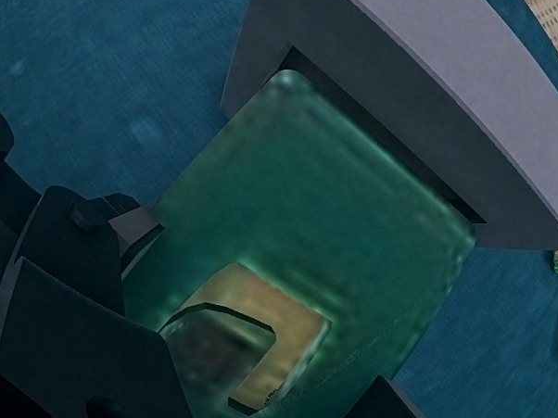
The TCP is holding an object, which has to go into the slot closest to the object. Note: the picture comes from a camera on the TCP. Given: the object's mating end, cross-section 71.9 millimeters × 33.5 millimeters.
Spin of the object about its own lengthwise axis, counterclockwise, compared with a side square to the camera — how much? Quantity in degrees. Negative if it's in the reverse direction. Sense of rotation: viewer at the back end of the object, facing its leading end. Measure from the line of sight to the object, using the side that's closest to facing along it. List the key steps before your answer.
Across its leading end, its midline runs from x=276, y=89 to x=441, y=227
Square to the camera, that would run from x=273, y=104 to x=461, y=225
So it's rolled about 19° clockwise
Answer: -19
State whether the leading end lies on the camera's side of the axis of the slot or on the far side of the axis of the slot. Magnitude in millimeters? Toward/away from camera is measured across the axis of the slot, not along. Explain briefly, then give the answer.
Leading end at x=366, y=165, slot at x=368, y=154
Gap along the axis ≈ 2.5 mm
Pushed straight in, it lands at x=371, y=159
Its miss has a component of 2.3 px away from the camera
Scale that way ≈ 1.37 px/mm
Offset = 2.3 / 1.37 = 1.7 mm
Answer: Far side, 1.7 mm
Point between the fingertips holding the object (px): x=247, y=319
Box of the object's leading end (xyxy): [265, 65, 478, 228]
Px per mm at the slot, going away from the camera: 1.4
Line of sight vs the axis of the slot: 66°
